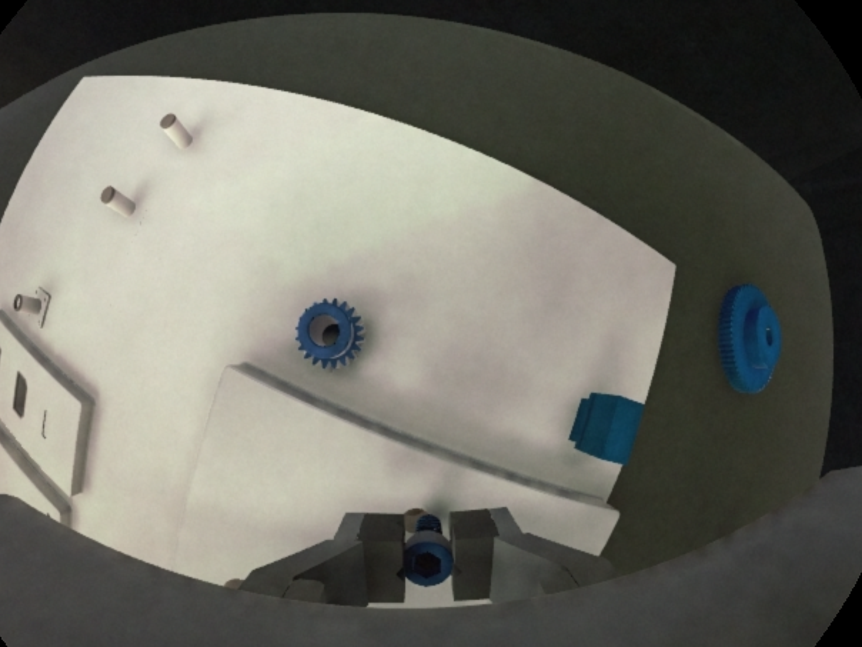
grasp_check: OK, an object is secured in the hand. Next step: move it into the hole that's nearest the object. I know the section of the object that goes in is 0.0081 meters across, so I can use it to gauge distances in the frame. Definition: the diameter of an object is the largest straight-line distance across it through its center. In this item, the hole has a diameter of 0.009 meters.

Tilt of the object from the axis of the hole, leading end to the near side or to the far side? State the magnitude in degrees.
far side, 7°
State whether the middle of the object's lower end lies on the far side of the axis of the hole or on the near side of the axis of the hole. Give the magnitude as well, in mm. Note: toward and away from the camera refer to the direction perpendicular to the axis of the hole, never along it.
far side, 0.8 mm
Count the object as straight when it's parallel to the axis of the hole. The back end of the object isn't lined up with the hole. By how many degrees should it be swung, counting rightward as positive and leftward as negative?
+6°
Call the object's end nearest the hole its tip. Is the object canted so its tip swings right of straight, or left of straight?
Right
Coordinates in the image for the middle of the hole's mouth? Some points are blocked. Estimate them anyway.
[415, 521]
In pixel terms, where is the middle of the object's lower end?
[428, 525]
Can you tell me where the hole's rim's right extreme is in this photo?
[429, 518]
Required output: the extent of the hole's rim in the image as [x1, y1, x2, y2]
[401, 508, 430, 533]
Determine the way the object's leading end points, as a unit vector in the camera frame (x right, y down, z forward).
[0.06, 0.18, 0.98]
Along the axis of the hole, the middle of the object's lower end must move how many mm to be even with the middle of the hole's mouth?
3.4 mm
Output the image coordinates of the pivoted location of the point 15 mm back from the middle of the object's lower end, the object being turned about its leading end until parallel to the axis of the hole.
[435, 548]
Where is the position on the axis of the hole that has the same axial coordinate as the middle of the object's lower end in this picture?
[416, 525]
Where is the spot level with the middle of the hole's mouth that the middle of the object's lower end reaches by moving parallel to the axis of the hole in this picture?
[427, 520]
